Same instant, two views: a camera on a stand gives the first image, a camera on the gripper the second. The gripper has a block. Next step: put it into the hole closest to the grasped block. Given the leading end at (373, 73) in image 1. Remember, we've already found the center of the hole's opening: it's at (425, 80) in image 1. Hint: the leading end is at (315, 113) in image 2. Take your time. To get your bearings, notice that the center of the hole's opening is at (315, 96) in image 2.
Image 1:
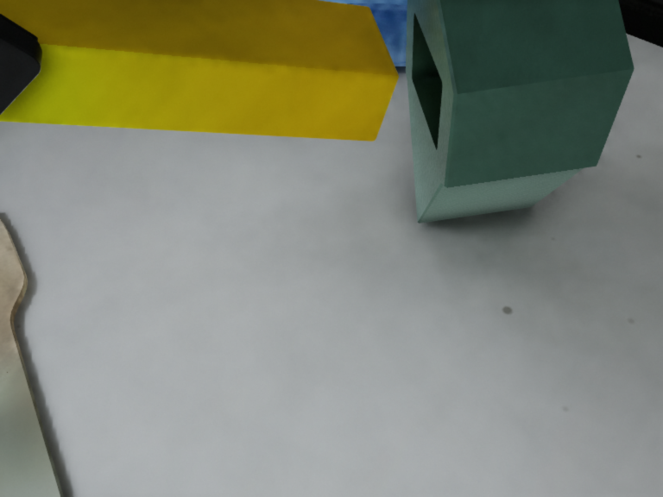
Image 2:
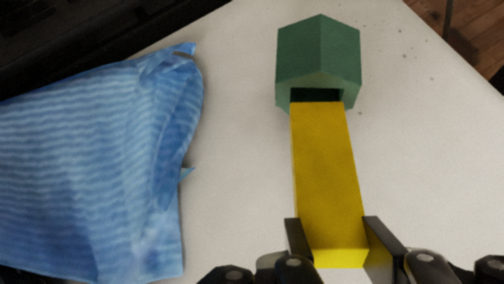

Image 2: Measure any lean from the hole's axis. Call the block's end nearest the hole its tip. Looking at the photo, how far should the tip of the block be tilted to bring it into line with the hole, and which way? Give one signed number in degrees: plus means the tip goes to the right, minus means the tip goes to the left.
5°

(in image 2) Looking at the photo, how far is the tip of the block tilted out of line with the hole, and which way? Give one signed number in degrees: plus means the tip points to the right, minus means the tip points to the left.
-5°

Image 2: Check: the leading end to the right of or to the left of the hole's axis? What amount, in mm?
Left, 0.4 mm

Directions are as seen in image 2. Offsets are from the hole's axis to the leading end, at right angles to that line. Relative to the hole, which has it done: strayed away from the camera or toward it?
toward

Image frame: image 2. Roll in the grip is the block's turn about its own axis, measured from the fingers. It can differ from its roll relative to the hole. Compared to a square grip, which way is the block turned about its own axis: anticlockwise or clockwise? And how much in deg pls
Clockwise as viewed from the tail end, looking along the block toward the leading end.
Anticlockwise, 1 degree

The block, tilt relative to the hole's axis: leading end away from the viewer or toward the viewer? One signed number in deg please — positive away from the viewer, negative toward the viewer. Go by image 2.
+17

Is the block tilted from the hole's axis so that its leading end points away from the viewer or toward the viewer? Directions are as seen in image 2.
Away
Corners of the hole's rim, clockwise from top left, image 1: (414, 10), (442, 83), (436, 151), (411, 78)
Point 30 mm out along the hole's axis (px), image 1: (300, 98)
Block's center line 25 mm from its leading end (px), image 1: (267, 63)
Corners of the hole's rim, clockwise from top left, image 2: (290, 87), (344, 88), (339, 105), (289, 104)
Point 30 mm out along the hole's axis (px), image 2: (315, 146)
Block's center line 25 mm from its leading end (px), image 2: (319, 149)
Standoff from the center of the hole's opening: 12.3 mm
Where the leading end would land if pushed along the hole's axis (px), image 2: (315, 93)
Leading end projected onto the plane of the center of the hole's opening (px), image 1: (425, 66)

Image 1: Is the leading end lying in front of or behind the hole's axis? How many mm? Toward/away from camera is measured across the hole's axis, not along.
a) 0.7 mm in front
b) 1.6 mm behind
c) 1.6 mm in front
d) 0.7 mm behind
c
